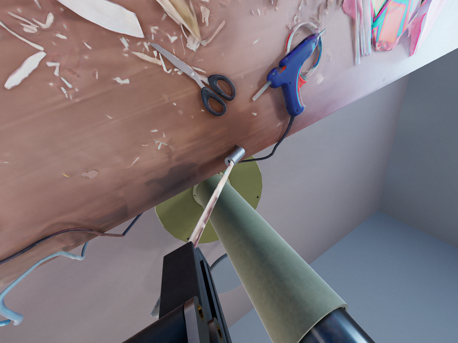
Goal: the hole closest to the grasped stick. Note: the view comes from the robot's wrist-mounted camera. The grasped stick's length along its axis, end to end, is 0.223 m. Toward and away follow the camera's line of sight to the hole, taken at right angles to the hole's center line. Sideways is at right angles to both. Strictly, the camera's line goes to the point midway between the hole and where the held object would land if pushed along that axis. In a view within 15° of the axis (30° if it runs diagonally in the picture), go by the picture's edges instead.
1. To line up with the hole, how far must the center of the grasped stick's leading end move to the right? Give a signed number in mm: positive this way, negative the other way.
-4.1
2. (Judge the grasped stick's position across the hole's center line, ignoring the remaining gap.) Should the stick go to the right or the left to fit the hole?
It should go to the left.
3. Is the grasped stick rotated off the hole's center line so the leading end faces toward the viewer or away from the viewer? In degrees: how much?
Away, 16°
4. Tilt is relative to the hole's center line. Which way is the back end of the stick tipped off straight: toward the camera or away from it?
The back end is tipped toward the camera.
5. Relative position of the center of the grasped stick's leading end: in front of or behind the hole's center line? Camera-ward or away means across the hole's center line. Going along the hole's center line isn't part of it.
In front
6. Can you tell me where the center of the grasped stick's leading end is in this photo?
(232, 162)
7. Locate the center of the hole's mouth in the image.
(229, 162)
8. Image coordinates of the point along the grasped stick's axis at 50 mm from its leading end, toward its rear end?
(225, 176)
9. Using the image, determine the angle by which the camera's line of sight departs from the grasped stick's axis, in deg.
29°
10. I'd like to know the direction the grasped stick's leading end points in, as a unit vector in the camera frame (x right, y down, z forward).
[0.23, -0.48, 0.85]
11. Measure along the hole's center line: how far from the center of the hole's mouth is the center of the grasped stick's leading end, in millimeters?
Unclear at this size: about 0 to 12 mm. A closer look would help.
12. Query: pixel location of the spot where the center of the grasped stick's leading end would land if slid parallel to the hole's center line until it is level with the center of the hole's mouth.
(233, 161)
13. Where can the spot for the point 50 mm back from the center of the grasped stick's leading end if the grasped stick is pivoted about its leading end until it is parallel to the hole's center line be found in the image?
(217, 178)
